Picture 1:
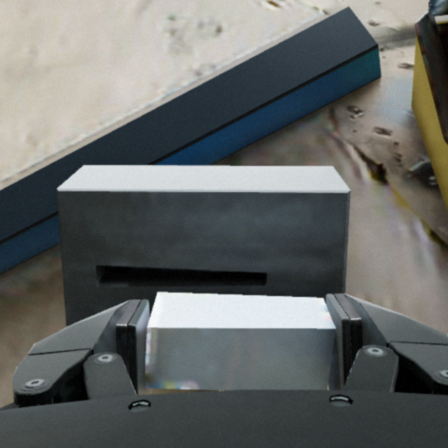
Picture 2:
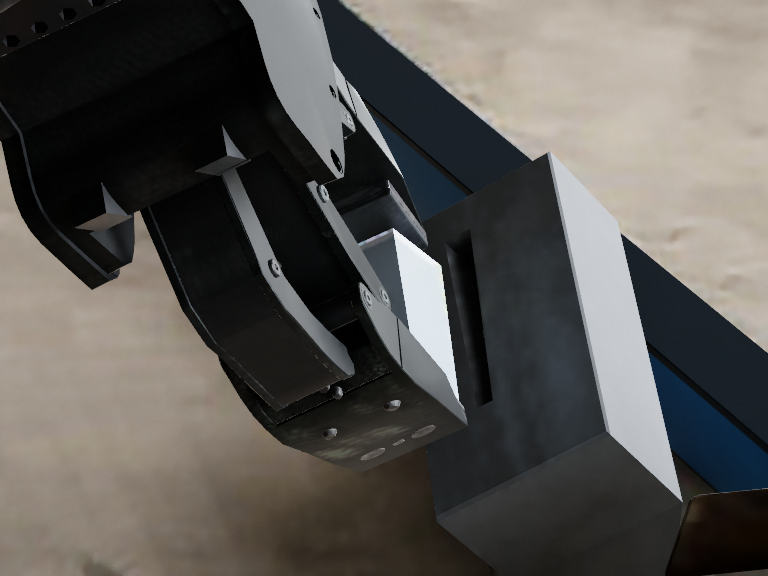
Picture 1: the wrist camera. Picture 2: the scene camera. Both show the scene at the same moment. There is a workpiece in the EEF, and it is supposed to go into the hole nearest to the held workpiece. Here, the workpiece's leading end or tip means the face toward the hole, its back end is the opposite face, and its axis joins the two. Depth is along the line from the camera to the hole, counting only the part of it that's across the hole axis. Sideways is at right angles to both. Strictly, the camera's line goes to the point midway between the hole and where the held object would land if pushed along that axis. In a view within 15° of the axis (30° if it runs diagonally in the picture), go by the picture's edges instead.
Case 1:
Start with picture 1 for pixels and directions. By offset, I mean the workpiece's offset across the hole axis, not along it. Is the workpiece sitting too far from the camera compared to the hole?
No

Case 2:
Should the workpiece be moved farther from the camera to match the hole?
Yes

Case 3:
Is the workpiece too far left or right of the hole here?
right

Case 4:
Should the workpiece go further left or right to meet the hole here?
left

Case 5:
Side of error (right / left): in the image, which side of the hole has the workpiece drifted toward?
Right
